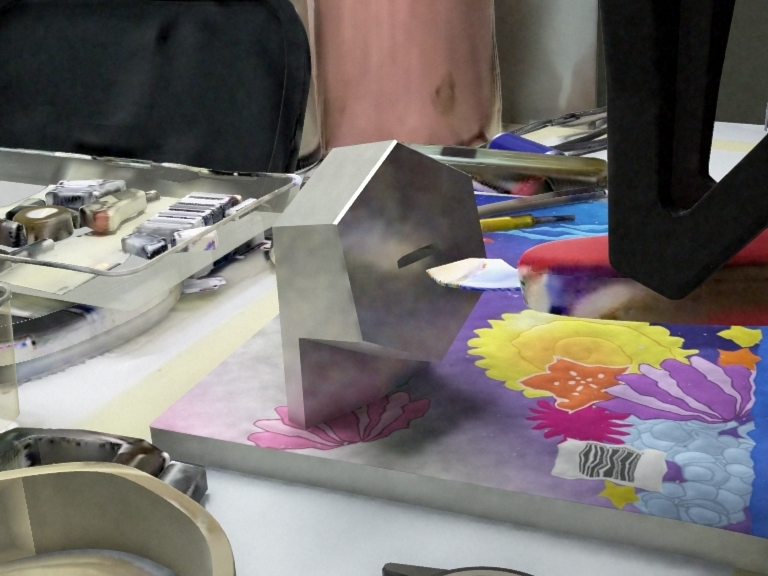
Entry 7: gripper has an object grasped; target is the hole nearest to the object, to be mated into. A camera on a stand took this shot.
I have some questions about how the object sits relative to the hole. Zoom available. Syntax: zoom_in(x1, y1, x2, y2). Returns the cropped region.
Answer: zoom_in(340, 140, 620, 420)
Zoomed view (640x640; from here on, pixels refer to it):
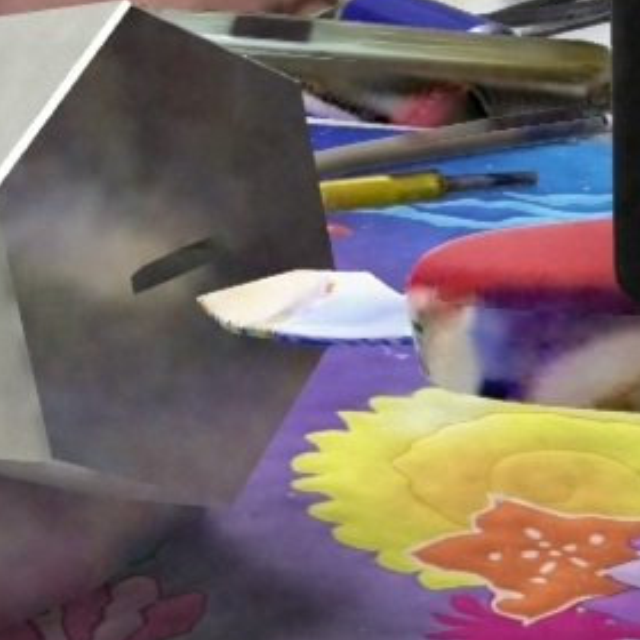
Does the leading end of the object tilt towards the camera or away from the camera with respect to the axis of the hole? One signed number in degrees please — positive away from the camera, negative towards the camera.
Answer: -4
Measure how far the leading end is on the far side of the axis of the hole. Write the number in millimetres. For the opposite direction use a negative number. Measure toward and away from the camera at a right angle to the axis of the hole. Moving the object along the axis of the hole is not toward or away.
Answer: 1.0
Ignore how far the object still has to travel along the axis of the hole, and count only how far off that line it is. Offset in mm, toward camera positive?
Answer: -1.0 mm
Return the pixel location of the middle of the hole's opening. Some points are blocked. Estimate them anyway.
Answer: (183, 260)
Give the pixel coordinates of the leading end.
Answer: (198, 300)
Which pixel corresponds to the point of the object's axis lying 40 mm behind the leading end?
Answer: (542, 300)
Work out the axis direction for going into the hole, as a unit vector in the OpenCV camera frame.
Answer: [-0.69, -0.01, 0.72]
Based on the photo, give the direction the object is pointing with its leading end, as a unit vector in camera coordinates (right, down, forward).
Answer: [-0.75, -0.01, 0.66]
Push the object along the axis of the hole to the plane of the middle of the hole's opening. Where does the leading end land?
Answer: (189, 300)
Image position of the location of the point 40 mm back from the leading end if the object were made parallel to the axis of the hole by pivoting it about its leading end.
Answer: (523, 301)
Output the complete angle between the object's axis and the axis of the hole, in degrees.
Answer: 4 degrees
